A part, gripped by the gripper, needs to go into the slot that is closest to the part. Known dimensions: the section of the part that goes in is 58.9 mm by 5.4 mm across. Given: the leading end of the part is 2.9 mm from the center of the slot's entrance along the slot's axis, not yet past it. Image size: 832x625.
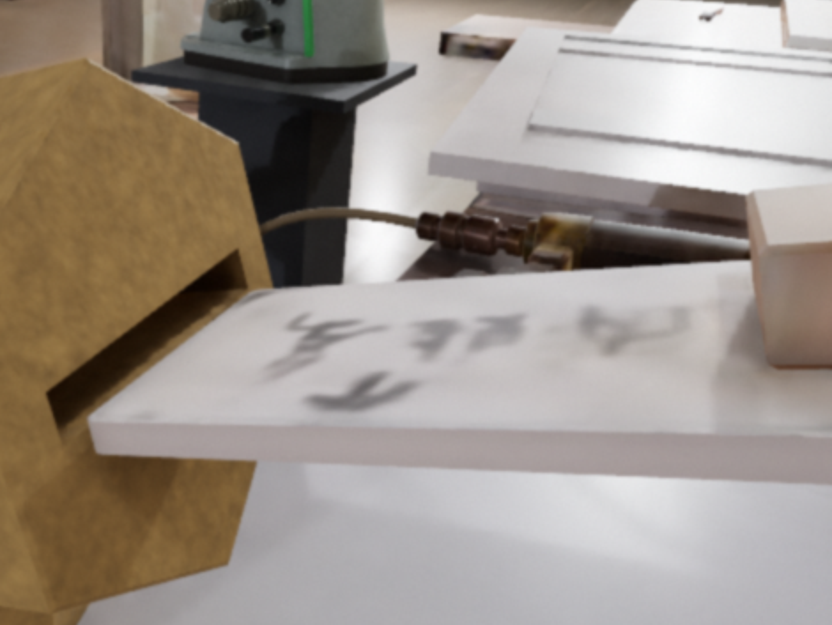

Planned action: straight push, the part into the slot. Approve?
No. Roll the part 3° counterclockwise, as seen from its back end. Shift the part 0.0049 m up in the image and 0.0013 m towards the camera. Then push it straight in.
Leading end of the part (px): [183, 358]
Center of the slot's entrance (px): [165, 331]
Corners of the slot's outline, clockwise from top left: [45, 392], [238, 247], [248, 288], [63, 447]
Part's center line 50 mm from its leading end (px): [462, 353]
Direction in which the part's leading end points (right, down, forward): [-0.88, 0.08, 0.46]
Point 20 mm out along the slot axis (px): [263, 326]
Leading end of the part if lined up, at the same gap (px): [178, 330]
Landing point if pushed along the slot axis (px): [170, 358]
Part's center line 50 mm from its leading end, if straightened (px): [461, 352]
